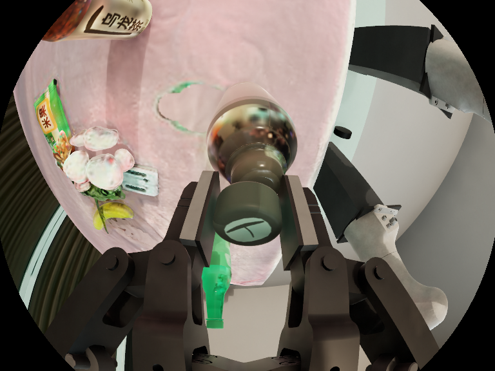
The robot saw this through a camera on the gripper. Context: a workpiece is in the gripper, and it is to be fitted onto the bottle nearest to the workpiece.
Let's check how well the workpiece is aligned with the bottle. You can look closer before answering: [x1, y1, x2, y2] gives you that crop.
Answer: [160, 150, 270, 260]
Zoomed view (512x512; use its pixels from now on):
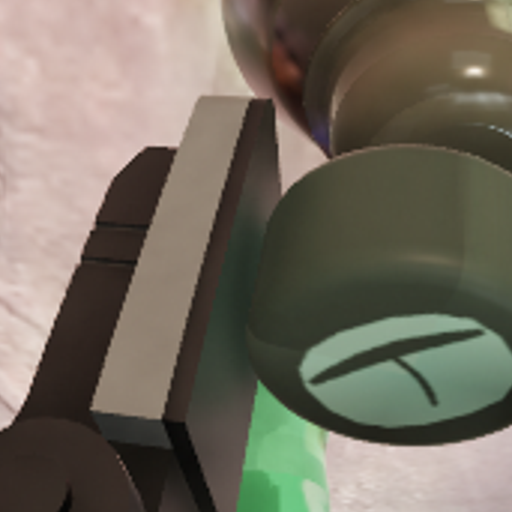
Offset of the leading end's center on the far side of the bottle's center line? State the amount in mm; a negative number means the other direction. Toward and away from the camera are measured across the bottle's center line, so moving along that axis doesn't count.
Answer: 4.7
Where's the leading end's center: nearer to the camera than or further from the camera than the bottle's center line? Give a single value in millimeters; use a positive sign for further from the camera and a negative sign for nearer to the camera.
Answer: 4.7
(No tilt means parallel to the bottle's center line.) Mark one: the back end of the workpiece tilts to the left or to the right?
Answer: left
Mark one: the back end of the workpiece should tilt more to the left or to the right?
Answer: right
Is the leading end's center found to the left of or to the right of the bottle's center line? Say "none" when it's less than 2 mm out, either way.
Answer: Left
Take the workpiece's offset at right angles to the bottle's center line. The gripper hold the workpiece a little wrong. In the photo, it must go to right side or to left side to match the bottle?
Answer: Right side
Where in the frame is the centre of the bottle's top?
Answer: (461, 179)
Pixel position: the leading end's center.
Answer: (413, 248)
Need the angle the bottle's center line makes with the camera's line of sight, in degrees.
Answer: 42
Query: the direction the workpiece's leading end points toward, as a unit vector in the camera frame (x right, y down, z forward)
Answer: [0.02, -0.66, 0.75]
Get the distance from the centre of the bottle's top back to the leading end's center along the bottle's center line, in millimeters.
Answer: 4.0
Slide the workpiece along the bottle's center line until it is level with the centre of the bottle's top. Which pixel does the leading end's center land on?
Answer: (410, 221)
